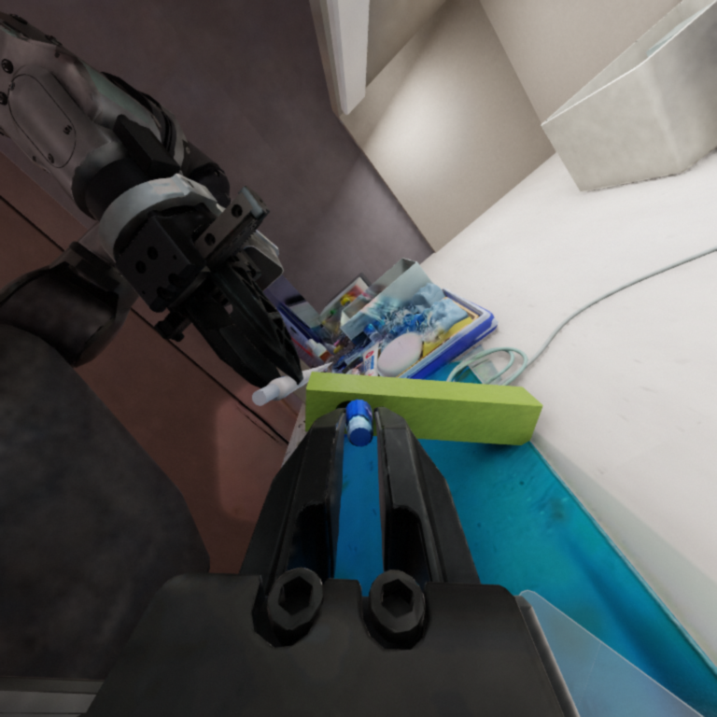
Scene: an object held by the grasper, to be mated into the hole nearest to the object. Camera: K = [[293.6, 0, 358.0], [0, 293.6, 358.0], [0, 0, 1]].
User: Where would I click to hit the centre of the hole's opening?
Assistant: (349, 413)
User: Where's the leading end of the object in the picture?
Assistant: (358, 411)
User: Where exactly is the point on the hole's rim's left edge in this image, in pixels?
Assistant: (334, 413)
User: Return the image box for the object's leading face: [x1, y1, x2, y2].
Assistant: [345, 398, 371, 423]
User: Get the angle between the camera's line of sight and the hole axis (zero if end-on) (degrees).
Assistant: 32.9°
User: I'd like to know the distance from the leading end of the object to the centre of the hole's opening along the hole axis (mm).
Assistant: 5 mm
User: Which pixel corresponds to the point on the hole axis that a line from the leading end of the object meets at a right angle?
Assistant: (348, 420)
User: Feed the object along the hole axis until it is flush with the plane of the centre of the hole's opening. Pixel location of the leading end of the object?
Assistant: (358, 404)
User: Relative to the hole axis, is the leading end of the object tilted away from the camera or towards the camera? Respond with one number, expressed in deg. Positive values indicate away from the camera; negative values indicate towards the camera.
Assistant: 5.2
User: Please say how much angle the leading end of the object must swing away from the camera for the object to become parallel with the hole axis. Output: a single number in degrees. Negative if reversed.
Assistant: -5.2
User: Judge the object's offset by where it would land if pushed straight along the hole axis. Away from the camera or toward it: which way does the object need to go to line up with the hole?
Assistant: away
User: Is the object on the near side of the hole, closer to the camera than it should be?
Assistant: Yes
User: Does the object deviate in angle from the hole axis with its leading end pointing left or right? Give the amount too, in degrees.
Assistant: Left, 1.7°
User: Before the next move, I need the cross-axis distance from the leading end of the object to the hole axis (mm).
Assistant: 6 mm
